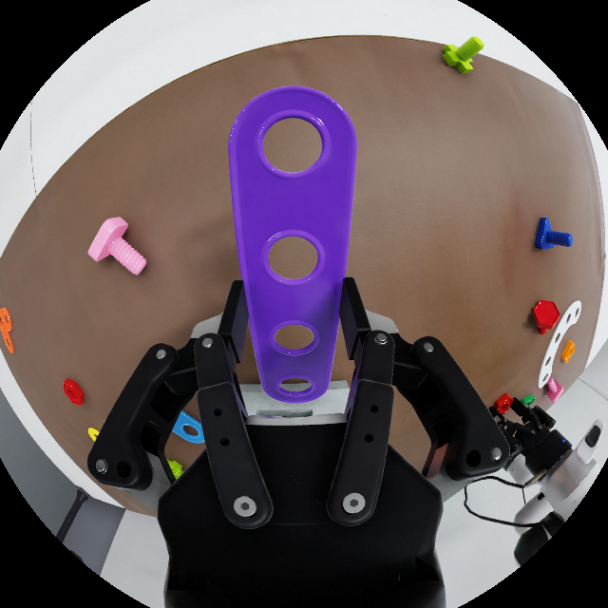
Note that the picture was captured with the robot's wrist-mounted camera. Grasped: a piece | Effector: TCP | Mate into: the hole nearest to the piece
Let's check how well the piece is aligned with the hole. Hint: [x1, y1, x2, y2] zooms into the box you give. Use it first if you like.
[180, 170, 450, 440]
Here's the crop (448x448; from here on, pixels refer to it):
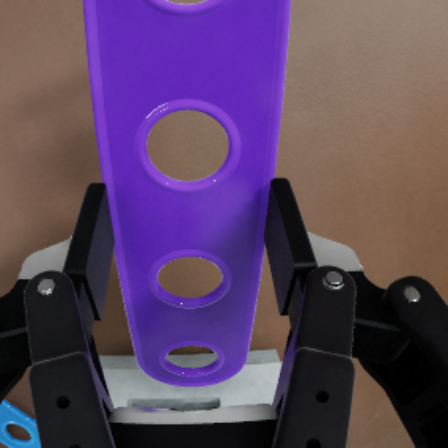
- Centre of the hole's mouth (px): x=173, y=404
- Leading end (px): x=192, y=384
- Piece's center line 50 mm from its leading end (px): x=191, y=325
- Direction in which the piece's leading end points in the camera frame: [-0.02, 0.80, 0.60]
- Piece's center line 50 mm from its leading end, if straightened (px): x=188, y=333
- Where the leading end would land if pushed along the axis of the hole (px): x=193, y=393
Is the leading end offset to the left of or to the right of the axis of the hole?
Right
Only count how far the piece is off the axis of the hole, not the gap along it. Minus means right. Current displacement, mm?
-11.3 mm
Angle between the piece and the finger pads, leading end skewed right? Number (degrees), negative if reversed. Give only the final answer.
0
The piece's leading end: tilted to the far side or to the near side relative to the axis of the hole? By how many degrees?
Near side, 4°
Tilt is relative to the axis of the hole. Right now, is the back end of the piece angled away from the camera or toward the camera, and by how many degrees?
Away from the camera, 4 degrees
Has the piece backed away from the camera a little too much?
Yes
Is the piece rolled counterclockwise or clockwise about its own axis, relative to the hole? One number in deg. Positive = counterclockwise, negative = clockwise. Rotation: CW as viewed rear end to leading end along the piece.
-1
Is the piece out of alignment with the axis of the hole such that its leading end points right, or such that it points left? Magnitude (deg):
Left, 2°
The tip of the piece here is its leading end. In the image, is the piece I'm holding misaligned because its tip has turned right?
No
